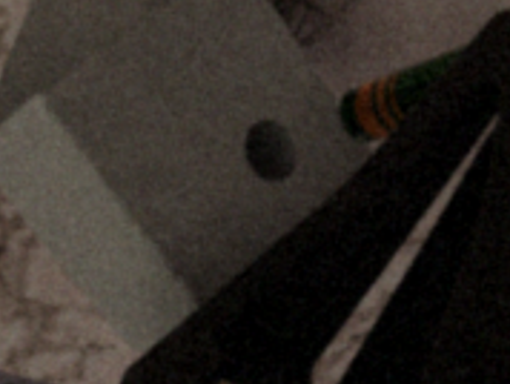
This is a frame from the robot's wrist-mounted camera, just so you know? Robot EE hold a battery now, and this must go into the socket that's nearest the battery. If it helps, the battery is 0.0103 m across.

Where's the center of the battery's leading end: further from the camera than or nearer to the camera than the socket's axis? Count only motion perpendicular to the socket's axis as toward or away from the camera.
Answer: further
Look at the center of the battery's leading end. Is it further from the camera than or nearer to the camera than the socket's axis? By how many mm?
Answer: 6.7 mm further
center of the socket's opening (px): (271, 151)
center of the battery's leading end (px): (356, 117)
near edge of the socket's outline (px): (247, 160)
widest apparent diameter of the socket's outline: 64 px
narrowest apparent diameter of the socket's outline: 50 px
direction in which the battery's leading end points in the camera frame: [-0.72, 0.23, 0.65]
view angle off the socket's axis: 38°
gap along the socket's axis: 18.0 mm
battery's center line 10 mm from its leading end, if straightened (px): (395, 102)
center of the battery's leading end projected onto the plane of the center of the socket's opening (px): (296, 140)
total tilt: 1°
